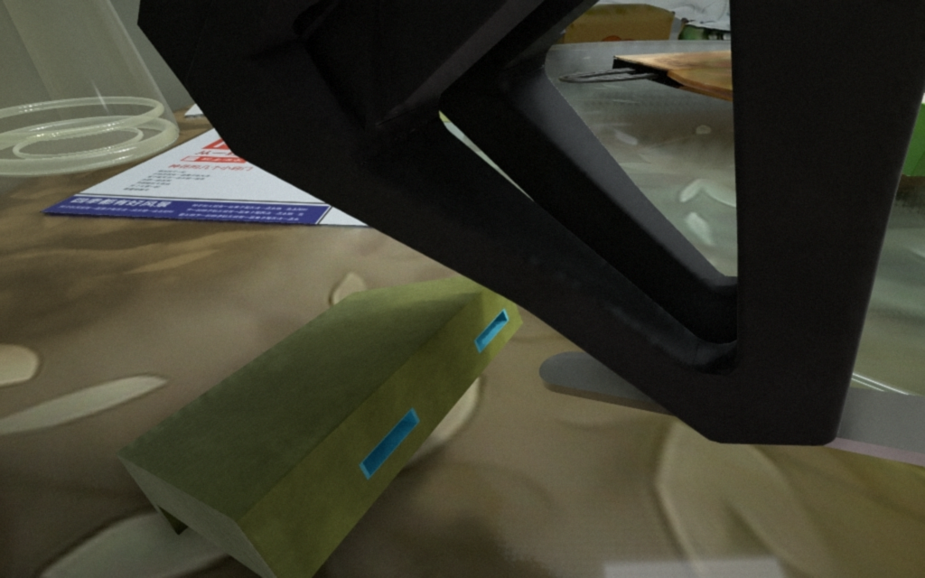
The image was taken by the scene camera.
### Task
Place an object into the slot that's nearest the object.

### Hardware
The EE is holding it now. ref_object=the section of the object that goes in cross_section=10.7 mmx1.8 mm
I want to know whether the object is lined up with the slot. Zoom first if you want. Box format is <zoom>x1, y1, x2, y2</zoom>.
<zoom>440, 250, 640, 450</zoom>
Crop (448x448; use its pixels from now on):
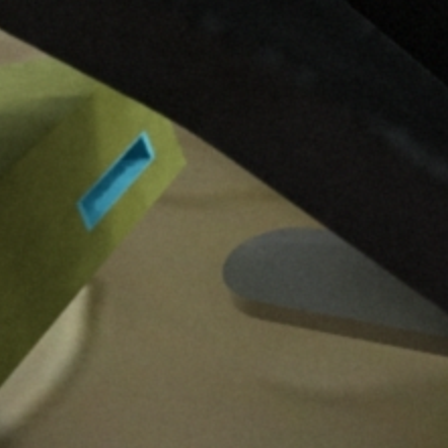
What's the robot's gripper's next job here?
Swing the object's tail end 7° toward the top of the picture, pivoting on its leading end. Shift the object 7.6 mm toward the top of the picture and 0.9 mm to the near side. Then guide it straight in.
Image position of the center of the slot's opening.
(117,178)
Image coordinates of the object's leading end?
(231,263)
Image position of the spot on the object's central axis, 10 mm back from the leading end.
(342,280)
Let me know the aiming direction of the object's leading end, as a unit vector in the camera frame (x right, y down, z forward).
[-0.77, -0.03, 0.64]
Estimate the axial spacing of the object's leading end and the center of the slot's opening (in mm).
11.3 mm
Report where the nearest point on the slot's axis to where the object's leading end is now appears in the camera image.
(222,174)
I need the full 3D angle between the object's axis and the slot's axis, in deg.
7°
